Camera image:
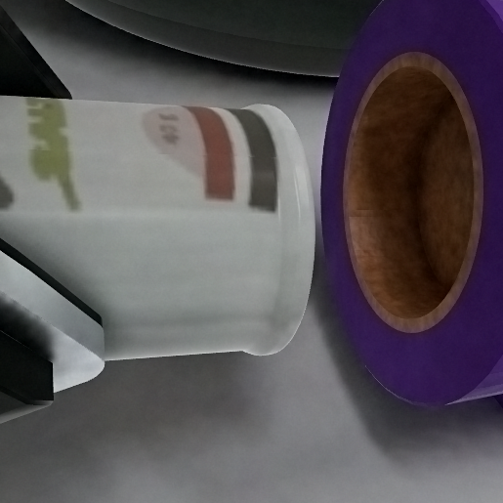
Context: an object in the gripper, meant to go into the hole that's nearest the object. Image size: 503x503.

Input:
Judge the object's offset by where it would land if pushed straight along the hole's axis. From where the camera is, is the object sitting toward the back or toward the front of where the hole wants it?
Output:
back
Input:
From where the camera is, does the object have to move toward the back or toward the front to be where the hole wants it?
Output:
front
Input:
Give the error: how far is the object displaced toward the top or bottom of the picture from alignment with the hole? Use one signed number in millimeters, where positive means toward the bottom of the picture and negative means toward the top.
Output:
+7 mm
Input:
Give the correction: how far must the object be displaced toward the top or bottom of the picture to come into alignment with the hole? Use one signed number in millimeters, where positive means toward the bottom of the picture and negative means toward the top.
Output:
-7 mm
